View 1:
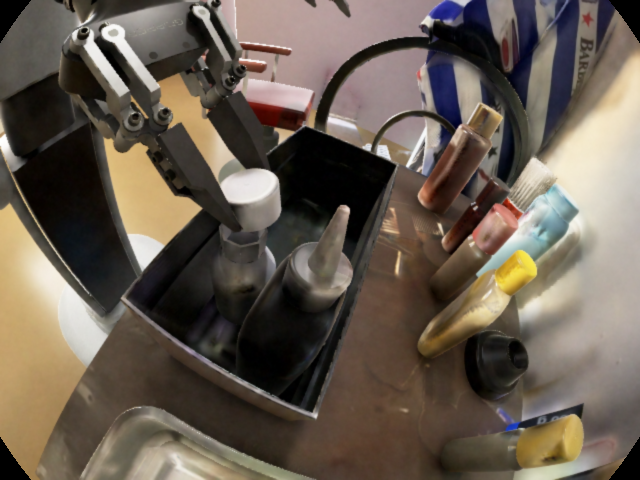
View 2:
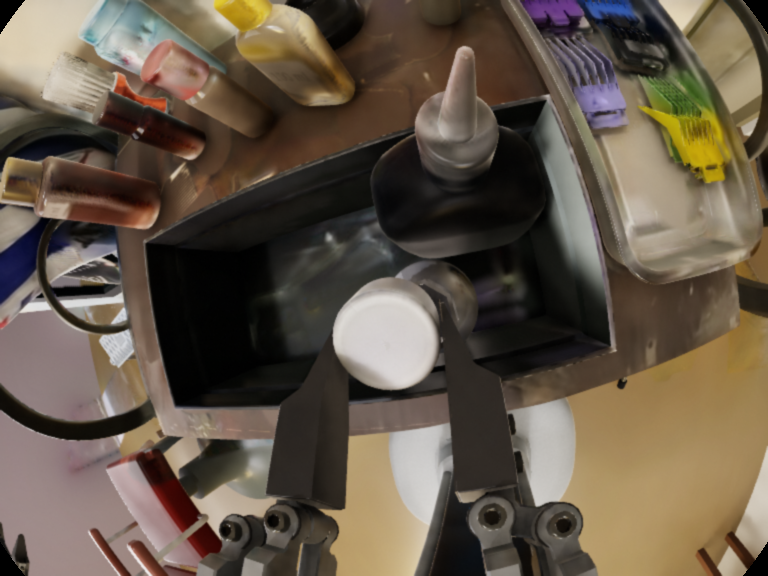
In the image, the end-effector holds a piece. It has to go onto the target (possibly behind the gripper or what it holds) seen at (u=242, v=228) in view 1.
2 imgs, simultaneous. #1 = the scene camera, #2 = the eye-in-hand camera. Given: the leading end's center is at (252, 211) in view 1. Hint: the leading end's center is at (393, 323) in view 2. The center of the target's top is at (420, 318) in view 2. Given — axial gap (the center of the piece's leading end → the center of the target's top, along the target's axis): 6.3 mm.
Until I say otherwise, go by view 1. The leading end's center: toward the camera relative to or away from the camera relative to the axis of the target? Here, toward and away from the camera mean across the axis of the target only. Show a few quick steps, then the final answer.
Leading end at (252, 211), target at (242, 228)
Gap along the axis ≈ 6.3 mm
Pushed straight on, it lands at (252, 219)
Its miss has a component of 8.8 px away from the camera
Scale that way ≈ 1.29 px/mm
Offset = 8.8 / 1.29 = 6.8 mm
Answer: away

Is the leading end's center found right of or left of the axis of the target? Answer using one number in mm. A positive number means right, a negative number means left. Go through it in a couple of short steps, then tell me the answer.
Leading end at (252, 211), target at (242, 228)
Gap along the axis ≈ 6.3 mm
Pushed straight on, it lands at (252, 219)
Its miss has a component of 8.8 px right
Scale that way ≈ 1.75 px/mm
Offset = 8.8 / 1.75 = 5.0 mm
Answer: 5.0

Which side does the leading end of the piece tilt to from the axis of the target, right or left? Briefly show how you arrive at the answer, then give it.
Leading end at (252, 211)
10 mm back along its center line: (249, 198)
If it were straight, that would be at (253, 198)
The difference has a component of 4.2 px left
At about 1.87 px/mm, that's 4.2 / 1.87 = 2.2 mm
Its tail end leans asin(2.2 / 10) = 13° that way, so its leading end points right
Answer: right
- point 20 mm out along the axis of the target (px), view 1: (243, 201)
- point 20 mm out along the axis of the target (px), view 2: (410, 327)
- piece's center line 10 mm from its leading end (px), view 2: (390, 333)
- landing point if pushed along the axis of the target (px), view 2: (397, 320)

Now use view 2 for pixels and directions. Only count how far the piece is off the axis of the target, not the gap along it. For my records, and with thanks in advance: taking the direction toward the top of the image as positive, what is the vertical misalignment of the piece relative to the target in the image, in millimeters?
-1.0 mm

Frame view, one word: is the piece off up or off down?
down
